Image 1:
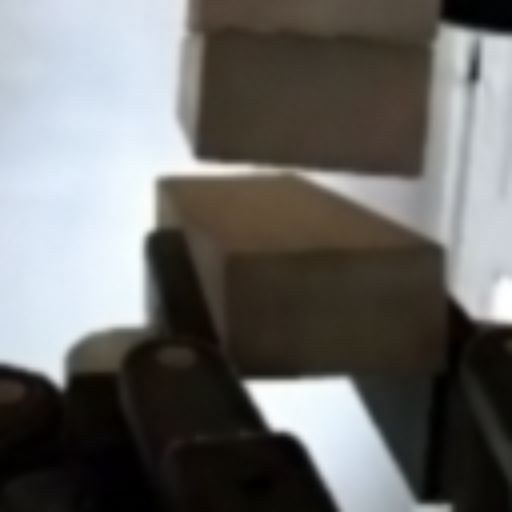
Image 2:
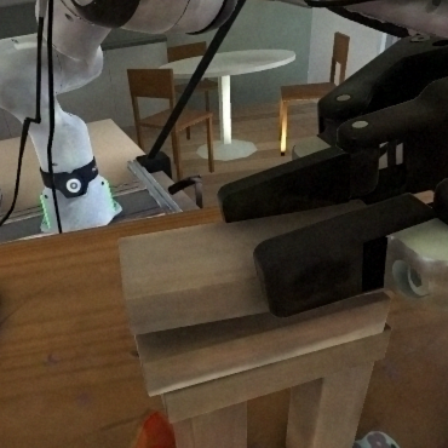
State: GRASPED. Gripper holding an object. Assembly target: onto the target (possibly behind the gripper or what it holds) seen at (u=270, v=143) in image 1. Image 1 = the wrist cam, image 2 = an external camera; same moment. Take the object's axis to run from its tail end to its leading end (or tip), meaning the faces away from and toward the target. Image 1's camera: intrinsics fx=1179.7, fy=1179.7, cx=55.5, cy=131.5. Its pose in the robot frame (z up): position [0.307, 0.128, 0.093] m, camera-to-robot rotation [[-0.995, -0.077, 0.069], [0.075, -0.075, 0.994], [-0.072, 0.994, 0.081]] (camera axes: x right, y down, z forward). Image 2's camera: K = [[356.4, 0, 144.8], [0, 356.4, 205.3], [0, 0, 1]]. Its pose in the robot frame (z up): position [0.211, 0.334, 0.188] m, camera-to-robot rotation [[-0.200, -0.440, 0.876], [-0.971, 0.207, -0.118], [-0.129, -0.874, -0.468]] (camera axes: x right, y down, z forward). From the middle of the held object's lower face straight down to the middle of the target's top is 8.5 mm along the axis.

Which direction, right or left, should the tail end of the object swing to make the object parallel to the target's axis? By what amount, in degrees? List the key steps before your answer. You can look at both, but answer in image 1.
Leading end at (268, 202)
10 mm back along its center line: (269, 272)
If it were straight, that would be at (262, 272)
The difference has a component of 7.5 px right
At about 7.18 px/mm, that's 7.5 / 7.18 = 1.0 mm
Its tail end leans asin(1.0 / 10) = 6° that way, so its leading end points left
Answer: Left, 6 deg
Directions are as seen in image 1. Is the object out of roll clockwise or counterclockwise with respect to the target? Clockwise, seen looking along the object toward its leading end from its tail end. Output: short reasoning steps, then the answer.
Across its leading end, its midline runs from (181, 206) to (354, 199)
Matched to the target, that would run from (180, 204) to (356, 200)
So it's rolled about 5° clockwise
Answer: Clockwise
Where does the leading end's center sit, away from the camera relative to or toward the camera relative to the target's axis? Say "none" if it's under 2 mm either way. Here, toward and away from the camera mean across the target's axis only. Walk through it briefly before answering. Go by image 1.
Image 1: leading end at (268, 202), target at (270, 143)
Image 2: leading end at (252, 280), target at (252, 300)
Let g be the gap along the axis, d the offset away from image 1's camera, and s the offset to the right in image 1
s ≈ 0.4 mm
In image 1 it looks 8.4 mm out along the axis: 1.0 g - 0.08 d = 8.4
In image 2 it looks -0.1 mm across the axis (right is positive): -0.83 d + 0.55 s = -0.1
Solving: g = 8.4 mm, d = 0.4 mm
Answer: none
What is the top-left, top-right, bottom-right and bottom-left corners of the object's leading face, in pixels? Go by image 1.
(154, 176), (296, 171), (448, 244), (223, 252)
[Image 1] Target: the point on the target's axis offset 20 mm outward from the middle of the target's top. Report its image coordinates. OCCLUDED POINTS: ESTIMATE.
(258, 283)
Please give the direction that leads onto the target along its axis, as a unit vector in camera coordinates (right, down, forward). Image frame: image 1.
[0.07, -0.99, -0.08]
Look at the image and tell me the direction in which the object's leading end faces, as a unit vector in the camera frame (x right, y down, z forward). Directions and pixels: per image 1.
[-0.03, -1.00, -0.07]
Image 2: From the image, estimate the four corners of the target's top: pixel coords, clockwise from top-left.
(125, 301), (336, 250), (395, 298), (140, 366)
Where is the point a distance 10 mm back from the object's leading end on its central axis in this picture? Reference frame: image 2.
(254, 255)
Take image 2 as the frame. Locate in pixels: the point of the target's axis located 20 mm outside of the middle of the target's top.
(253, 247)
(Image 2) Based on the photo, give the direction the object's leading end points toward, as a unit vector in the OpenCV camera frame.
[0.11, 0.82, 0.56]
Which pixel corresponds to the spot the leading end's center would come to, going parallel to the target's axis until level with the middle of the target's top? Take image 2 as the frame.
(252, 301)
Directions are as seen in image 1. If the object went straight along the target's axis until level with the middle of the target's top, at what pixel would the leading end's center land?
(273, 143)
